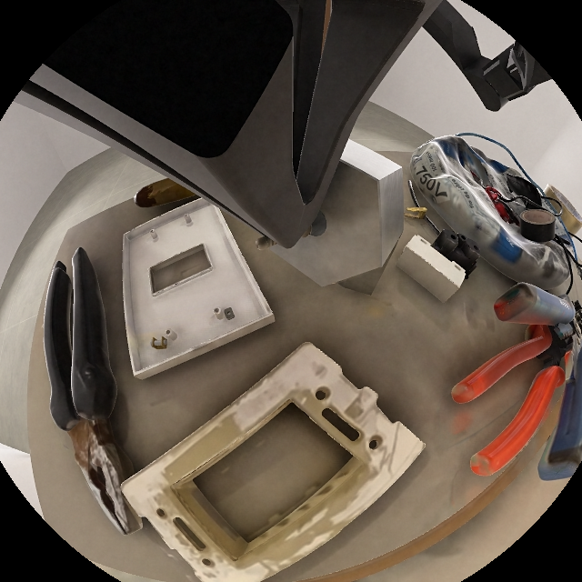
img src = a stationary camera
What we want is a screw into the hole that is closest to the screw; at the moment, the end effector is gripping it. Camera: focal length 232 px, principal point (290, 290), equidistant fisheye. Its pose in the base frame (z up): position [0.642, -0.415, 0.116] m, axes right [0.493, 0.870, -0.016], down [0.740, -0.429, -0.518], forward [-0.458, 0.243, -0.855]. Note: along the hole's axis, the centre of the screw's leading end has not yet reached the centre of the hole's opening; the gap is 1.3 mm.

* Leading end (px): (304, 227)
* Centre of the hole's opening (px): (312, 221)
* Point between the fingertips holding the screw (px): (292, 227)
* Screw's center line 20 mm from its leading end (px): (268, 240)
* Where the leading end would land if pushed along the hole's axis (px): (306, 225)
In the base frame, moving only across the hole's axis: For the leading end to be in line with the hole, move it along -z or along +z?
+z
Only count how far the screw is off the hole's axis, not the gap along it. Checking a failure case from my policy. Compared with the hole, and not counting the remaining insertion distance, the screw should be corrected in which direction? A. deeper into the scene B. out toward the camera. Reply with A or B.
B
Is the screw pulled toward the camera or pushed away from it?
pushed
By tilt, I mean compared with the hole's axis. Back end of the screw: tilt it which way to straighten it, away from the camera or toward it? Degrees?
Away from the camera, 12°
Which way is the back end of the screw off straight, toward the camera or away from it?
Toward the camera, by 12°.
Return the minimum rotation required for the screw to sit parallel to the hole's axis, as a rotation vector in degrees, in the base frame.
[12, 5, -2]
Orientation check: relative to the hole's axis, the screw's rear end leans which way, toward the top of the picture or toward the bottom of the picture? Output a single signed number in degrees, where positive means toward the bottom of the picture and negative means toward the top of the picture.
-6
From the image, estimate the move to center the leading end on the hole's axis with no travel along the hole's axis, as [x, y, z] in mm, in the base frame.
[1.2, 1.2, 2.4]
